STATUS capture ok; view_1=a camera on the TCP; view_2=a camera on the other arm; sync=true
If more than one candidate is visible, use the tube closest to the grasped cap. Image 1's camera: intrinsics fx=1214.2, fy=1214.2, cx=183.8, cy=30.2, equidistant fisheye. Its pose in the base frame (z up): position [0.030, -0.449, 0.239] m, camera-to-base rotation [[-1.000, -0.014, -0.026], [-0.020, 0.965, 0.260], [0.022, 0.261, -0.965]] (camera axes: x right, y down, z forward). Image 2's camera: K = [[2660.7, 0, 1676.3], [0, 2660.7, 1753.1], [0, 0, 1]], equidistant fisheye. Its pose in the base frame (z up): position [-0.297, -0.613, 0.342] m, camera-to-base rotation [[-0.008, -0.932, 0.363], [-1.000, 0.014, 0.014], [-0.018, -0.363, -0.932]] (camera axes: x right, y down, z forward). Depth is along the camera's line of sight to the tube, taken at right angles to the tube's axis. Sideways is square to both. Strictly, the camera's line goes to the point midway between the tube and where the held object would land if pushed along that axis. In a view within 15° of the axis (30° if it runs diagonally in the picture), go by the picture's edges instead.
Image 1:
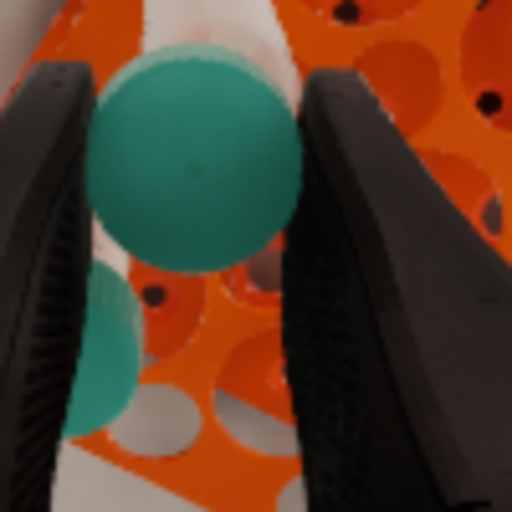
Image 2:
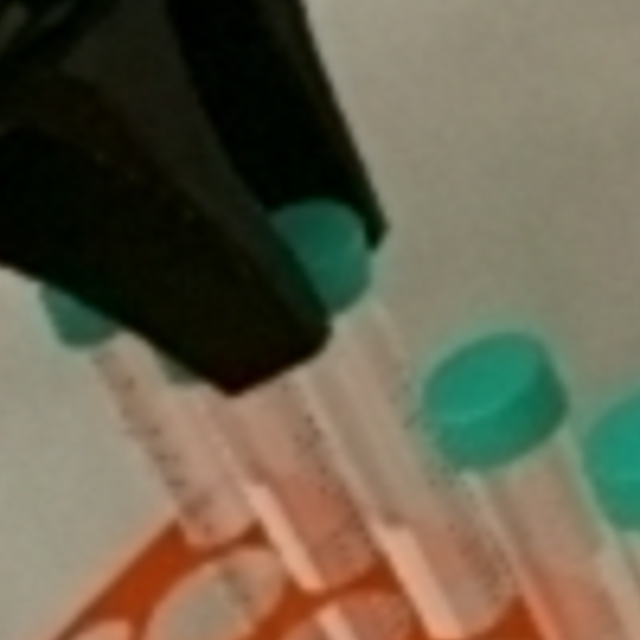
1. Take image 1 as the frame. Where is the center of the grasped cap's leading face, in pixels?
(192, 149)
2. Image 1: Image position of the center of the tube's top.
(220, 96)
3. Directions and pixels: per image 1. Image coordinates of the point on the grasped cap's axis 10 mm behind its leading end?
(193, 169)
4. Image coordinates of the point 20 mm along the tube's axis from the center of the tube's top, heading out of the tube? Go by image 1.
(231, 166)
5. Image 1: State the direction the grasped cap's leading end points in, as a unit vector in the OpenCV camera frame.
[0.00, -0.08, 1.00]
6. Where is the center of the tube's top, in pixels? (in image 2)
(336, 334)
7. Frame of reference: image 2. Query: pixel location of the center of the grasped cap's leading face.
(308, 290)
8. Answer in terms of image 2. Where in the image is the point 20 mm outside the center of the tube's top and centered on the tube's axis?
(290, 237)
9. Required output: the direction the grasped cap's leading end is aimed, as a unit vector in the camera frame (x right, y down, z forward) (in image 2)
[-0.16, 0.38, 0.91]
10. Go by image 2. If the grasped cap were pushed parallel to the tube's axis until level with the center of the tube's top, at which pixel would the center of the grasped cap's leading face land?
(325, 325)
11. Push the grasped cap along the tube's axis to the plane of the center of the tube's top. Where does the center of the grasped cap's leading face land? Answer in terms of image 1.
(190, 123)
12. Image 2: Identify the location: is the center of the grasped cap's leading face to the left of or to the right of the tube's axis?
left
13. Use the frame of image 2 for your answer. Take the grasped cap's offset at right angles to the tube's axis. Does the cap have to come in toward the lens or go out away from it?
in
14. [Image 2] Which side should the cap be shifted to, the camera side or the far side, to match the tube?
The camera side, 4.2 mm.
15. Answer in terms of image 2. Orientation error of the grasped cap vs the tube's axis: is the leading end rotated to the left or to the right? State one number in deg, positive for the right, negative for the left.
-9
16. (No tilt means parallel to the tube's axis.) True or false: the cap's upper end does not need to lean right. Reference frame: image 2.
true
